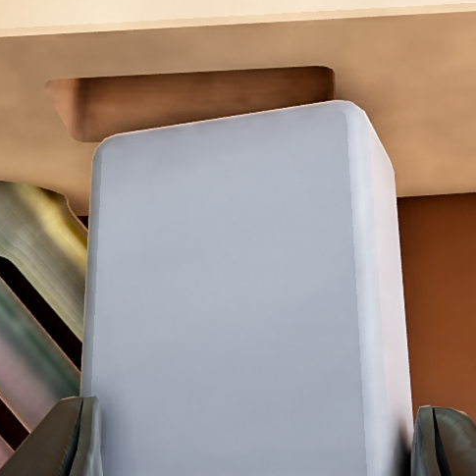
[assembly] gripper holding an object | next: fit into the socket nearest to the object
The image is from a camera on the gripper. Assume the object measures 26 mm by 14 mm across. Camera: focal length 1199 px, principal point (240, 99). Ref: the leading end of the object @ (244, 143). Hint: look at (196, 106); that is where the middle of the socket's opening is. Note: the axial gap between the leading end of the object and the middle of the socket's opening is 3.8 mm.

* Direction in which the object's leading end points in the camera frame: [-0.01, -0.89, 0.46]
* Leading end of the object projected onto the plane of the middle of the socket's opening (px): (244, 106)
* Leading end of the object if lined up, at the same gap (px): (195, 142)
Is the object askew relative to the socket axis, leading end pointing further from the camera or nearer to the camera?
Further
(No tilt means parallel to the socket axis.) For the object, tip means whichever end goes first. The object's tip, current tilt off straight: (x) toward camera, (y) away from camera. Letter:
y
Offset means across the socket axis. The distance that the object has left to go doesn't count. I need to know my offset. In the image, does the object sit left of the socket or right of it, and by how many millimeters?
Right of it, 4.6 mm
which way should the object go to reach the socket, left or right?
left
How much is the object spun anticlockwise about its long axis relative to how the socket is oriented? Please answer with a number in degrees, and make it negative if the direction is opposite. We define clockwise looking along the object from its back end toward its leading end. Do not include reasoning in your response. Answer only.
13
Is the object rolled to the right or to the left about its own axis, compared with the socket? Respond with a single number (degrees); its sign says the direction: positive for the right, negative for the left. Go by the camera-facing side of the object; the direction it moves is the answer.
-13
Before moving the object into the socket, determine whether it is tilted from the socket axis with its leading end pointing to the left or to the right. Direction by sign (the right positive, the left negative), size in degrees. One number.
0
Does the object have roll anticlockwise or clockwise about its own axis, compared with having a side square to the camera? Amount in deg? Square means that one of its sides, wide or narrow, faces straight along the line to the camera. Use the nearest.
Anticlockwise, 17°
